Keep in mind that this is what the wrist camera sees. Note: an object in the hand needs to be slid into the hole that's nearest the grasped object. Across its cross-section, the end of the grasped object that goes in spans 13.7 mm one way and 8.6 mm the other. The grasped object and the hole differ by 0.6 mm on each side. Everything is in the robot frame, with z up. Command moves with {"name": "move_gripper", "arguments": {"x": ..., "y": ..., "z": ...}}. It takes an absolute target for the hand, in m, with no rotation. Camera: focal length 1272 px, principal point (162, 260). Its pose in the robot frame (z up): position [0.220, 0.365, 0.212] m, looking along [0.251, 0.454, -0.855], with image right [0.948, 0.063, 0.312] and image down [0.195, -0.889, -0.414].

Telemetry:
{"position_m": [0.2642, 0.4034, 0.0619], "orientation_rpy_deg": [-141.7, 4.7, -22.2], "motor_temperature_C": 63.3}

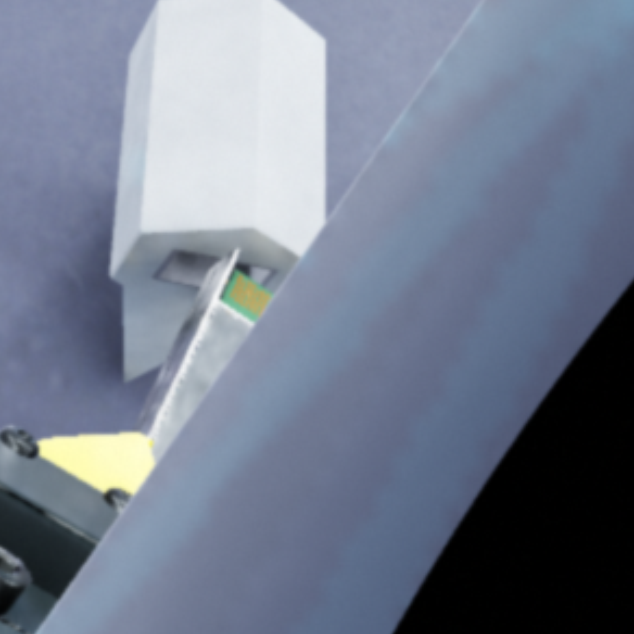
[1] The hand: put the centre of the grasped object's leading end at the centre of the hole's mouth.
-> {"name": "move_gripper", "arguments": {"x": 0.2595, "y": 0.4067, "z": 0.0542}}
